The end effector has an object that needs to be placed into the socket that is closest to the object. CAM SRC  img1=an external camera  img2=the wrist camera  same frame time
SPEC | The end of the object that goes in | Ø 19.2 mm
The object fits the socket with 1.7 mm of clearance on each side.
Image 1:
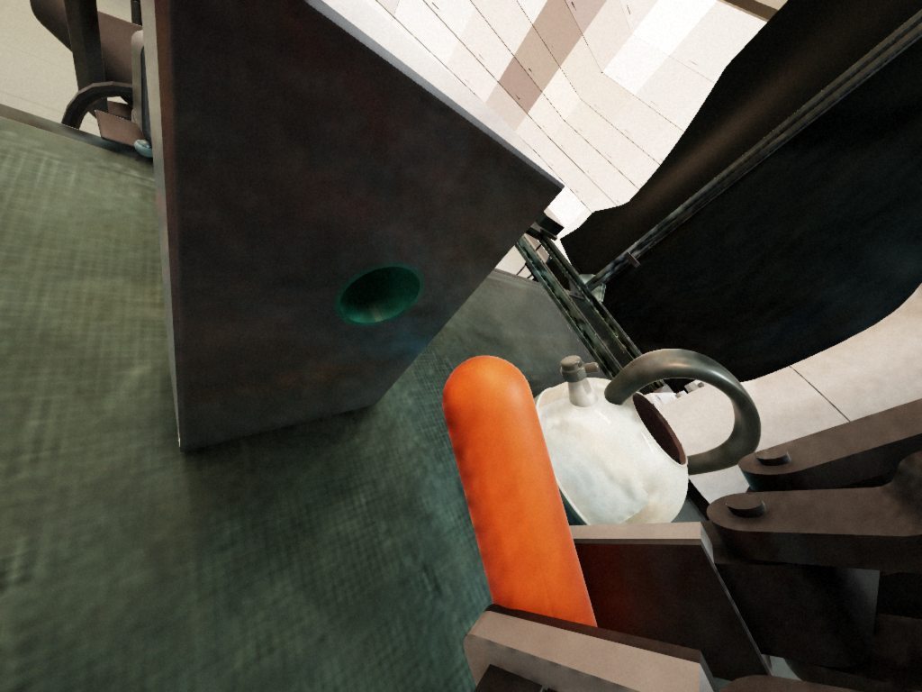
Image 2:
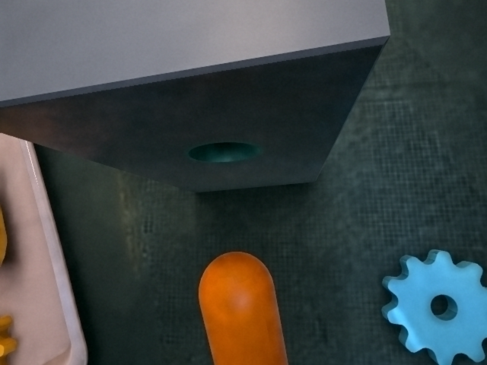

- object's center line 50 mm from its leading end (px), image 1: (538, 593)

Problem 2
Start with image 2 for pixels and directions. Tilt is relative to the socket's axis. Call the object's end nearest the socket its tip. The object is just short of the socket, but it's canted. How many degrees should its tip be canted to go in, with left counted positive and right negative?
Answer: -8°

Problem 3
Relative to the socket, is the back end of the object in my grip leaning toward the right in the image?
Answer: Yes
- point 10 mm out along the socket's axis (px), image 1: (396, 326)
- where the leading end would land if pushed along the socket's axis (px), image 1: (418, 257)
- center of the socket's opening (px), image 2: (224, 153)
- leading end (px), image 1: (474, 356)
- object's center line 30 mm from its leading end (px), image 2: (250, 359)
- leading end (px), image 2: (229, 255)
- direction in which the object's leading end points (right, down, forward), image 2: [-0.18, -0.96, -0.20]
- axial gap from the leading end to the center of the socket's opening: 30 mm

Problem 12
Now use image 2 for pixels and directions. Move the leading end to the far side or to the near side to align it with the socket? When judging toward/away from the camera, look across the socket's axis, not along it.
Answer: far side

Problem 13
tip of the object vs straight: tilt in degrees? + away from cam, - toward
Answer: -20°

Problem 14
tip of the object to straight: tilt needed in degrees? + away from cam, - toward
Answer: +20°
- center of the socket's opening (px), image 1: (382, 297)
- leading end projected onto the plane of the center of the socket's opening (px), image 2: (222, 137)
